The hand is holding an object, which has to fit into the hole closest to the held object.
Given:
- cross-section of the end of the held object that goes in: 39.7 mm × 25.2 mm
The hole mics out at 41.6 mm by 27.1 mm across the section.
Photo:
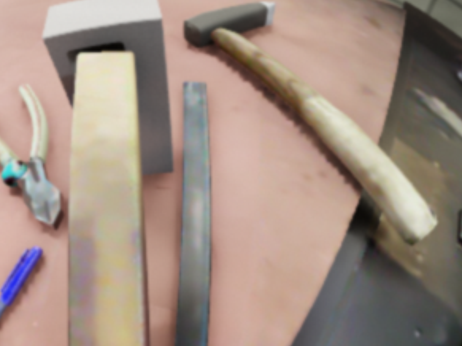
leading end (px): [106, 80]
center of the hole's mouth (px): [103, 77]
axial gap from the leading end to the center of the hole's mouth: 7.7 mm
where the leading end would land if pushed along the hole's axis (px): [106, 71]
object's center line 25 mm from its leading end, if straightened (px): [107, 115]
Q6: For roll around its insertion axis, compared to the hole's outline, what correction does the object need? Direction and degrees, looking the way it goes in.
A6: Counterclockwise 10°
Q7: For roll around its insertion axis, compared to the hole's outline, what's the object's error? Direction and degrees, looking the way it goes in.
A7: Clockwise 10°
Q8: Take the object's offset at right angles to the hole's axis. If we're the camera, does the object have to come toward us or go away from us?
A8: away from us
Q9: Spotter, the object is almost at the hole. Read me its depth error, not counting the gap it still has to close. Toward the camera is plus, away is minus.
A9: +4.0 mm
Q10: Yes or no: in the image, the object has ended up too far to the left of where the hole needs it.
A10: No
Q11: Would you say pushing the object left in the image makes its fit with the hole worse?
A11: No
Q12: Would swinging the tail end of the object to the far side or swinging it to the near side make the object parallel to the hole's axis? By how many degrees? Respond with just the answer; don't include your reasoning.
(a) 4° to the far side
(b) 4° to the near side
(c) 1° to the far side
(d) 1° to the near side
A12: b
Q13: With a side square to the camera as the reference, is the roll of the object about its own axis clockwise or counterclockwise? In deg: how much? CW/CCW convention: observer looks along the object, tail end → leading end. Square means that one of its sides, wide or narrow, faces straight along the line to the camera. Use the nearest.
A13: 1° counterclockwise
